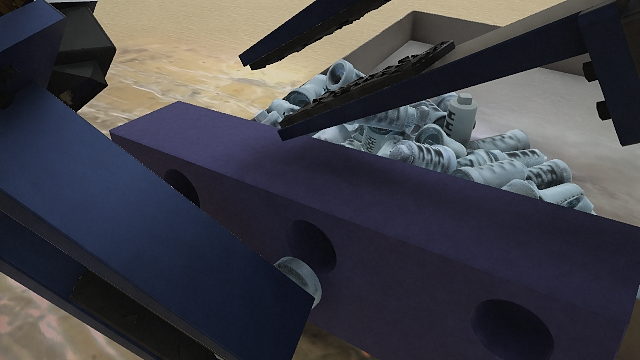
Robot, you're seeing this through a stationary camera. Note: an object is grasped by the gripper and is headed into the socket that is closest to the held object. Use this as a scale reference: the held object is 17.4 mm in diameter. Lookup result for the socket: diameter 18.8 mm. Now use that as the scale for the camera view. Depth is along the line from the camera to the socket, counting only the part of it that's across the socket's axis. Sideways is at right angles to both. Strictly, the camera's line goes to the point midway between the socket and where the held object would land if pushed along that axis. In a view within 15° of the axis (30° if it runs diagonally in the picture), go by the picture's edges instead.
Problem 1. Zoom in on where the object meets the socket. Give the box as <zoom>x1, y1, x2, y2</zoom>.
<zoom>190, 160, 380, 350</zoom>
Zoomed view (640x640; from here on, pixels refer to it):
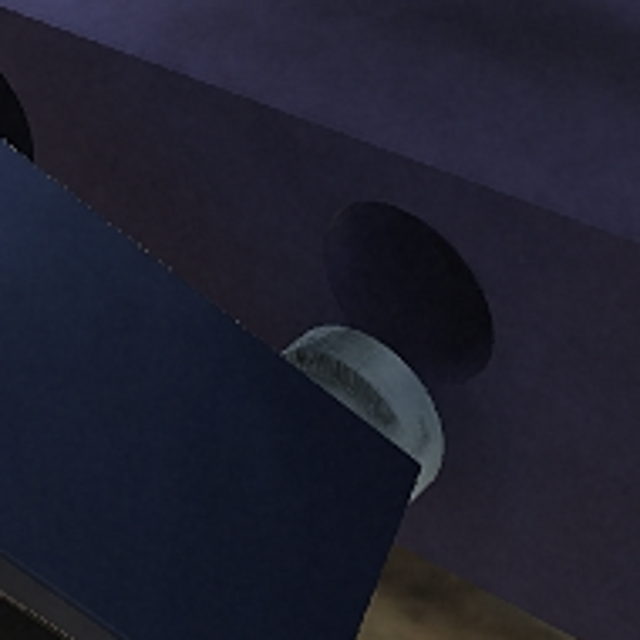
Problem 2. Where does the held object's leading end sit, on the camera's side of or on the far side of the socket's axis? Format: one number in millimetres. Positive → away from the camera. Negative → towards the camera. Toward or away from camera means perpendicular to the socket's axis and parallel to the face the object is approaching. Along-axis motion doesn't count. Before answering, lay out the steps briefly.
Leading end at (366, 408), socket at (405, 294)
Gap along the axis ≈ 3.0 mm
Pushed straight in, it lands at (387, 389)
Its miss has a component of 76.2 px away from the camera
Scale that way ≈ 6.43 px/mm
Offset = 76.2 / 6.43 = 11.9 mm
Answer: 11.9
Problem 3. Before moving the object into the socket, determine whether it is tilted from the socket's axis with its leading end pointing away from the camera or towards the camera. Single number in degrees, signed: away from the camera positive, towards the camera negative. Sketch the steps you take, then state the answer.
If it were straight, the object would be seen about 57° from end-on
It's seen about 52° from end-on
Its tail end leans 57 - 52 = 5° towards the camera, so its leading end points away from the camera
Answer: 5
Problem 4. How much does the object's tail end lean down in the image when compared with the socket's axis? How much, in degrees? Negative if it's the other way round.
-1
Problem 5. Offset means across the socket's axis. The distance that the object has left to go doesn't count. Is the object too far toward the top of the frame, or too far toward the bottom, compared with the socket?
Too far toward the bottom
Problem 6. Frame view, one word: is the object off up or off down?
down
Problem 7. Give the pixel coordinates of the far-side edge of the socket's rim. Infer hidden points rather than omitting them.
(360, 337)
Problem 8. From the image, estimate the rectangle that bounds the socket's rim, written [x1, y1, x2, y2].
[321, 201, 494, 385]
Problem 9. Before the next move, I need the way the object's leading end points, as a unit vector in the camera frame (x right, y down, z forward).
[0.57, -0.38, 0.73]
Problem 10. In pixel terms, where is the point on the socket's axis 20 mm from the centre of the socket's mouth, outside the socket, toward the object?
(251, 430)
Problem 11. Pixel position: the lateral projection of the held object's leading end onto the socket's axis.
(383, 313)
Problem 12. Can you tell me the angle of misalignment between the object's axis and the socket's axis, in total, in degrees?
5°
